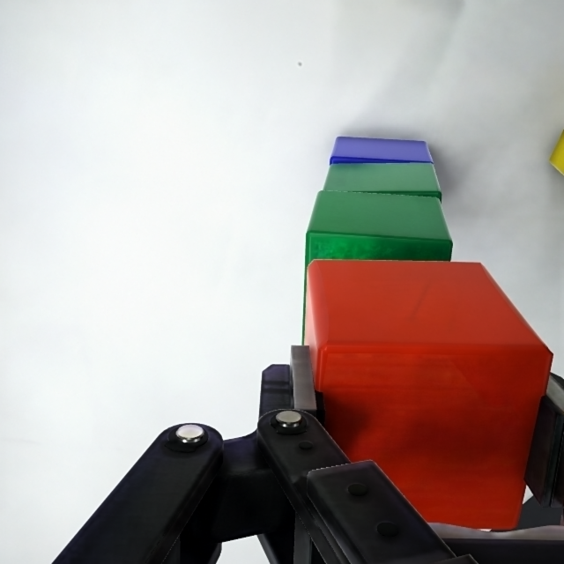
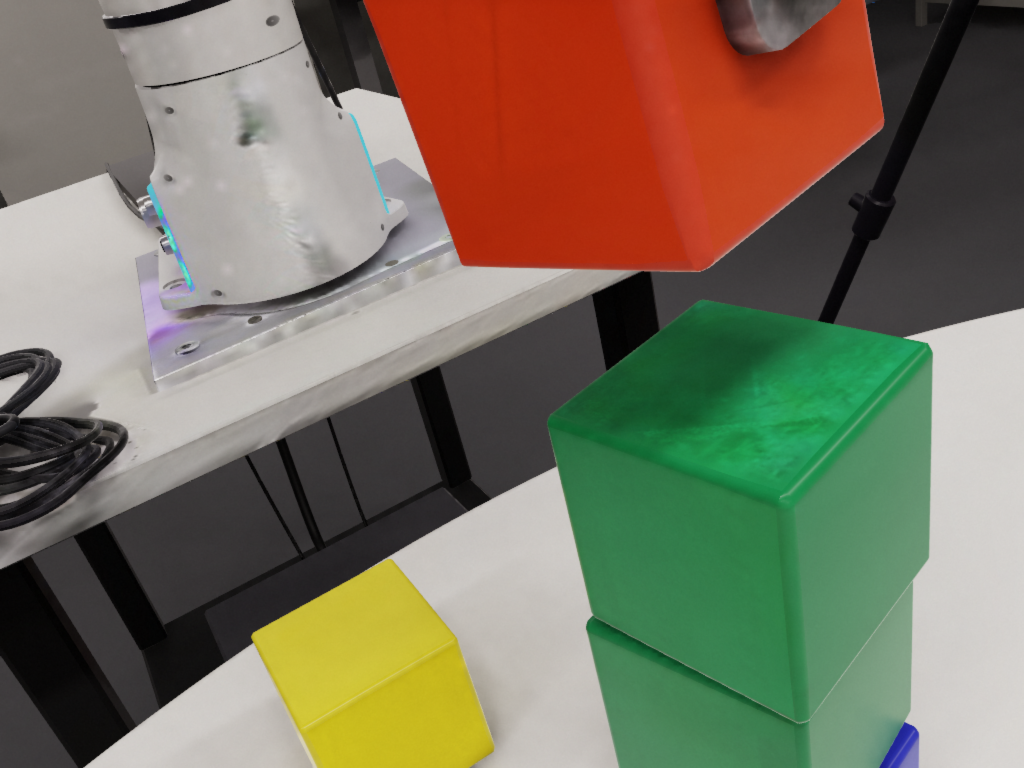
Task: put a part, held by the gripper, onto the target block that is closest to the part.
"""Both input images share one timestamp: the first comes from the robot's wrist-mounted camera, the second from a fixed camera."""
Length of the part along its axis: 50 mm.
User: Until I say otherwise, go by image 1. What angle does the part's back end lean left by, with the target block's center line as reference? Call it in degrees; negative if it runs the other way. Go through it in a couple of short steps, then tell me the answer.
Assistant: Leading end at (388, 337)
50 mm back along its center line: (425, 443)
If it were straight, that would be at (393, 447)
The difference has a component of 32.3 px right
At about 4.57 px/mm, that's 32.3 / 4.57 = 7.1 mm
Its back end leans asin(7.1 / 50) = 8° that way, so its leading end points left
Final answer: -8
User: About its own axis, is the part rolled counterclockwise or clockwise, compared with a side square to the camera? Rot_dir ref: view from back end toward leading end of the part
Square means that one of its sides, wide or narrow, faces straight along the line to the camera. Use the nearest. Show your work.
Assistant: Across its leading end, its midline runs from (304, 336) to (473, 338)
Square to the camera, that would run from (309, 363) to (471, 310)
So it's rolled about 22° clockwise
Final answer: Clockwise
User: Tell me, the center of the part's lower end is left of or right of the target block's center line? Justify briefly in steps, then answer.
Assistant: Leading end at (388, 337), target block at (373, 302)
Gap along the axis ≈ 35.9 mm
Pushed straight on, it lands at (386, 286)
Its miss has a component of 13.9 px right
Scale that way ≈ 2.92 px/mm
Offset = 13.9 / 2.92 = 4.8 mm
Final answer: Right
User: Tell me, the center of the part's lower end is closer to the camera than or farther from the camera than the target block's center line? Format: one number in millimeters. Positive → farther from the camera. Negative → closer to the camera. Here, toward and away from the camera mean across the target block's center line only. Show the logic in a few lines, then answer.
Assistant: Image 1: leading end at (388, 337), target block at (373, 302)
Image 2: leading end at (666, 201), target block at (734, 379)
Let g be the gap along the axis, d the offset away from image 1's camera, and s the offset to the right in image 1
s ≈ 4.8 mm
In image 1 it looks 10.1 mm out along the axis: 0.44 g + 0.9 d - 0.02 s = 10.1
In image 2 it looks 28.8 mm out along the axis: 0.85 g + 0.46 d + 0.27 s = 28.8
Solving: g = 35.7 mm, d = -6.1 mm
Final answer: -6.1
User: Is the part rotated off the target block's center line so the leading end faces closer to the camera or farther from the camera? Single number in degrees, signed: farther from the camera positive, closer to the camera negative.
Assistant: 1
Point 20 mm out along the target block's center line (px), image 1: (373, 330)
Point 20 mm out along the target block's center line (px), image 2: (723, 277)
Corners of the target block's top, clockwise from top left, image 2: (540, 417), (699, 294), (936, 340), (785, 502)
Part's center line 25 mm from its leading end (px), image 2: (622, 40)
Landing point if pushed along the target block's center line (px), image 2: (693, 393)
